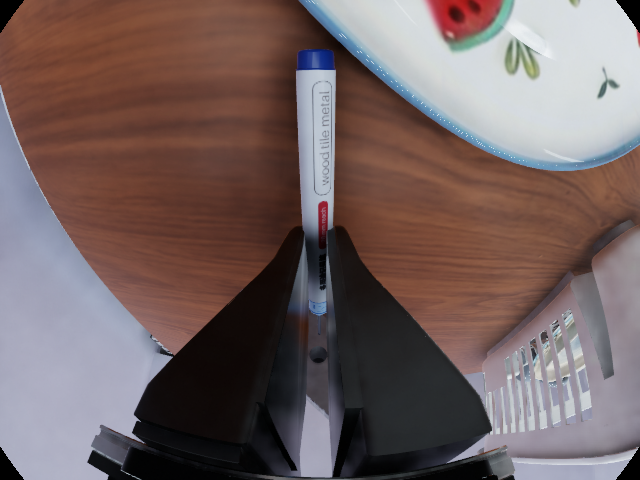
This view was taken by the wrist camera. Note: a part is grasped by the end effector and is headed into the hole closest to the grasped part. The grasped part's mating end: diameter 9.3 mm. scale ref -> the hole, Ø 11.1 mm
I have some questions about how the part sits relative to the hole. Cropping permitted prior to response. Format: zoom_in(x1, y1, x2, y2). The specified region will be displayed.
zoom_in(250, 280, 350, 380)
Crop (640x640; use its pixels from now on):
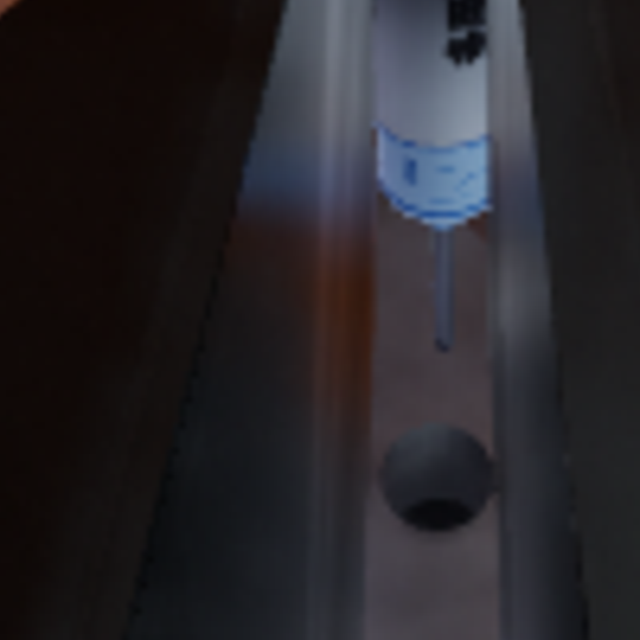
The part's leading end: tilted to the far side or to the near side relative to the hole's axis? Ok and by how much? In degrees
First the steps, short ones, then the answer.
If it were straight, the part would be seen about 21° from end-on
It's seen about 33° from end-on
Its rear end leans 33 - 21 = 12° to the far side, so its leading end points to the near side
Answer: Near side, 12°
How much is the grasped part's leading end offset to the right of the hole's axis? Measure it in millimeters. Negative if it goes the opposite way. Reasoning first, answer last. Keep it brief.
Leading end at (444, 347), hole at (437, 477)
Gap along the axis ≈ 26.5 mm
Pushed straight in, it lands at (445, 440)
Its miss has a component of 9.1 px right
Scale that way ≈ 10.31 px/mm
Offset = 9.1 / 10.31 = 0.9 mm
Answer: +0.9
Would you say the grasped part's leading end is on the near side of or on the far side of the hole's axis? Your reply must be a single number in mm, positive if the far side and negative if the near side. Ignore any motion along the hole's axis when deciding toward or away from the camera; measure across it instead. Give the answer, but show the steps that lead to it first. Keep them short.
Leading end at (444, 347), hole at (437, 477)
Gap along the axis ≈ 26.5 mm
Pushed straight in, it lands at (445, 440)
Its miss has a component of 36.6 px to the far side
Scale that way ≈ 9.58 px/mm
Offset = 36.6 / 9.58 = 3.8 mm
Answer: +3.8
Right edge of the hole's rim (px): (494, 475)
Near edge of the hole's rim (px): (438, 531)
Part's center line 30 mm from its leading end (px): (440, 117)
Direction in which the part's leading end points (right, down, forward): [0.01, 0.80, 0.59]
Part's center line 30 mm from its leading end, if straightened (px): (443, 195)
